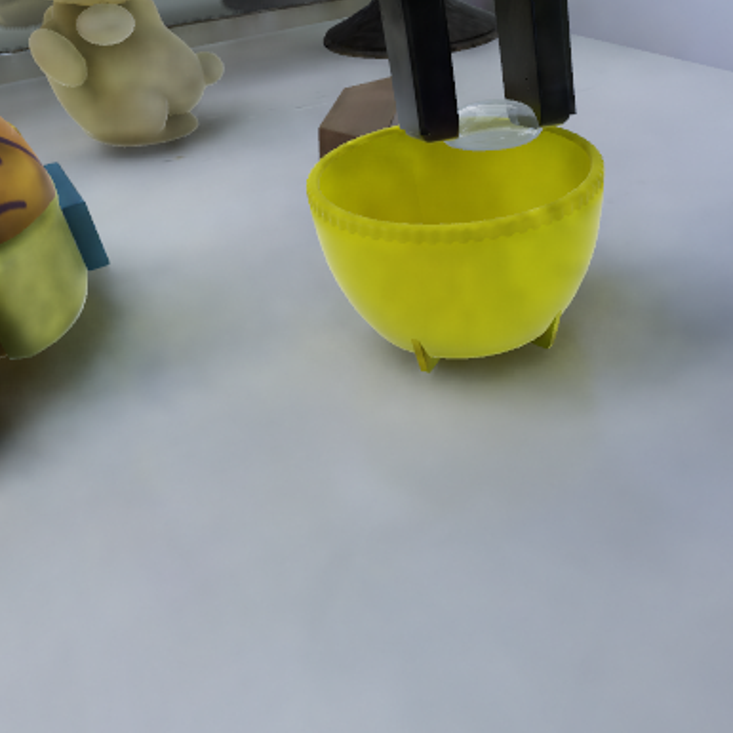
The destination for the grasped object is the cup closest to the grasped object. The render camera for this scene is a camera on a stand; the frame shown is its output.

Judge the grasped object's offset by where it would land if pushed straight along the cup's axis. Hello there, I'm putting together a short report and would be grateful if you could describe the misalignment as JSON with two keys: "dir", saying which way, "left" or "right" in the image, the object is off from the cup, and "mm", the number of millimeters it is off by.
{"dir": "right", "mm": 7.7}
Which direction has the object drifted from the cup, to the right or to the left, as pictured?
It has drifted to the right.
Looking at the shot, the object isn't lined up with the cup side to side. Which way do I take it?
Left
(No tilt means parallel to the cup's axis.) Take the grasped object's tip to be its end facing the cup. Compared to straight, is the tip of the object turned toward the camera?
Yes
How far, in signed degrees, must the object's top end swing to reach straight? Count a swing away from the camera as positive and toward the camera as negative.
-6°
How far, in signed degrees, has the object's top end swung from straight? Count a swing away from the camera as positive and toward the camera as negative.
+6°
